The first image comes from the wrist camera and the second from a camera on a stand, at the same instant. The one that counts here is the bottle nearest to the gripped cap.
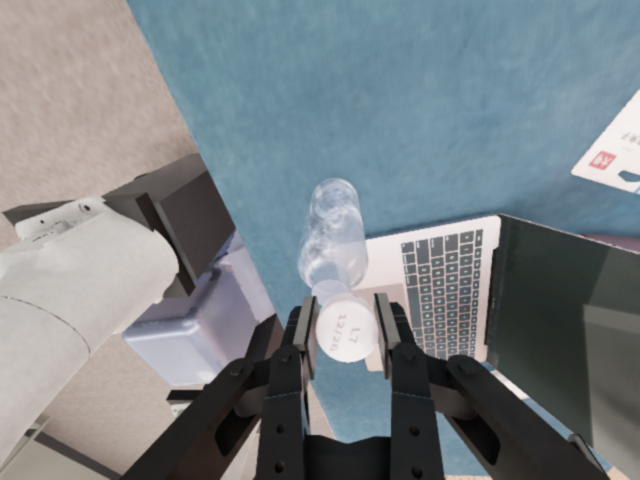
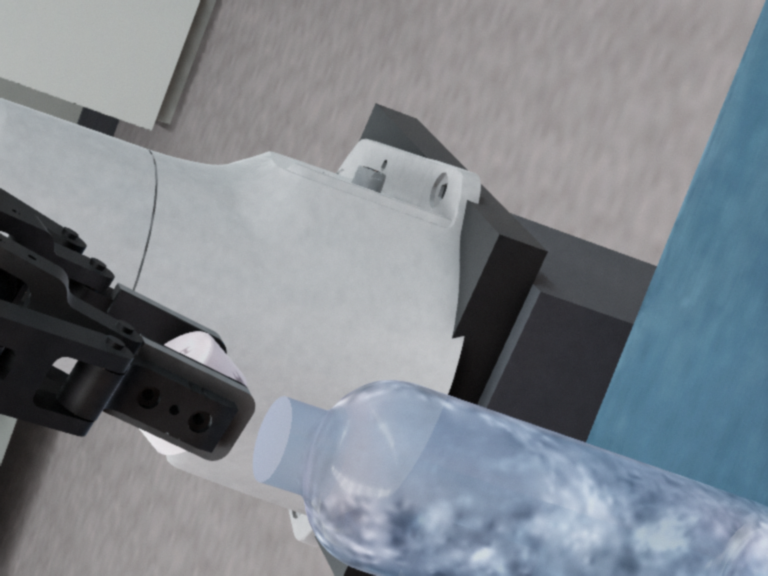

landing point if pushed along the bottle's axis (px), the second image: (286, 439)
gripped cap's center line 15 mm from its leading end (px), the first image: (346, 330)
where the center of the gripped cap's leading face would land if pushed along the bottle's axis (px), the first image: (346, 288)
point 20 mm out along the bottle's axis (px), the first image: (329, 317)
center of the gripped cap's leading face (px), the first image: (346, 320)

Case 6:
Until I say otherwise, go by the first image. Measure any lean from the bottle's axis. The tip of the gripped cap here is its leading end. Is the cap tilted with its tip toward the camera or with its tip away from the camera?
It's tilted 31° with its tip away from the camera.

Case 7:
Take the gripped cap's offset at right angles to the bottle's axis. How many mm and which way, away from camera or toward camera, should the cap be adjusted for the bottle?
6 mm away from the camera.
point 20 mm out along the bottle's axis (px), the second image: (209, 419)
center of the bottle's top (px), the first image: (330, 294)
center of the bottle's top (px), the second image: (272, 438)
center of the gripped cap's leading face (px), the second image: (200, 413)

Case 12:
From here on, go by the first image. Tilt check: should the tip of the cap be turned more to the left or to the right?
left

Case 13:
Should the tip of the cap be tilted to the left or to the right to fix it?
The tip should be tilted to the left.
